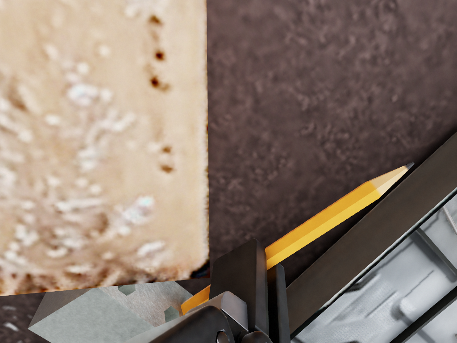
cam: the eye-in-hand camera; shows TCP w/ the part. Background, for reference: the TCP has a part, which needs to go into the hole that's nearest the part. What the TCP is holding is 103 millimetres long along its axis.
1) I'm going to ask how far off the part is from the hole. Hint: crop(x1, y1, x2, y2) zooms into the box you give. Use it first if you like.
crop(140, 243, 240, 343)
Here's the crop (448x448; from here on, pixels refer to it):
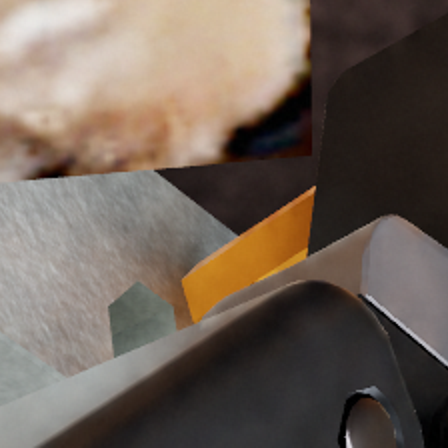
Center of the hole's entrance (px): (144, 332)
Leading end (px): (209, 303)
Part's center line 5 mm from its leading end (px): (251, 276)
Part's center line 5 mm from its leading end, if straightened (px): (247, 285)
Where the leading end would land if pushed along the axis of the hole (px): (193, 311)
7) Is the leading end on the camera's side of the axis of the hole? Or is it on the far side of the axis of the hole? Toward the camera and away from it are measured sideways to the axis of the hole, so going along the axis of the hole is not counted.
Far side
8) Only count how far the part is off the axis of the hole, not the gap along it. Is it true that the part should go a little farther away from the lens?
No
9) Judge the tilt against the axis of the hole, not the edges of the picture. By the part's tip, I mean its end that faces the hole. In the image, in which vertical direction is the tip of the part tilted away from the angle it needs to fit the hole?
Down
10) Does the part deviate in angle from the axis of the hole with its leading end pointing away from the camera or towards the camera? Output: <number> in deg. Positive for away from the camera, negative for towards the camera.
-12
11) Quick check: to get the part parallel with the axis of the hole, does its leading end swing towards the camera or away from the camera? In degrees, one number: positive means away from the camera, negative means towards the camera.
12
